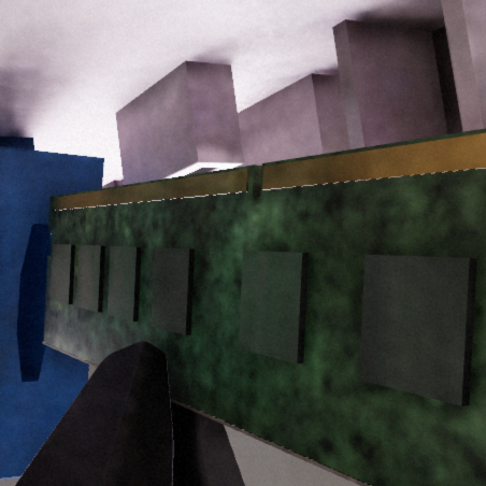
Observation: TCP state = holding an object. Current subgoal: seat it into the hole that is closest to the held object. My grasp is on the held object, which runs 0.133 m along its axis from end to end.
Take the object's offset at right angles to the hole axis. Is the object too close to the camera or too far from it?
Too close
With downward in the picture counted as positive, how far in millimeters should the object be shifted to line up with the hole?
+7.9 mm
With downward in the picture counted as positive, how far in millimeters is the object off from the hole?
-7.9 mm
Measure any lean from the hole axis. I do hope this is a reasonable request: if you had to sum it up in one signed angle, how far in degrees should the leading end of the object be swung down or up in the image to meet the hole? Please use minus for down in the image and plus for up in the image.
+3°
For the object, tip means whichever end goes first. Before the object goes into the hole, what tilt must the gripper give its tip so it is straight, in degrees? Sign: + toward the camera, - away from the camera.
+3°
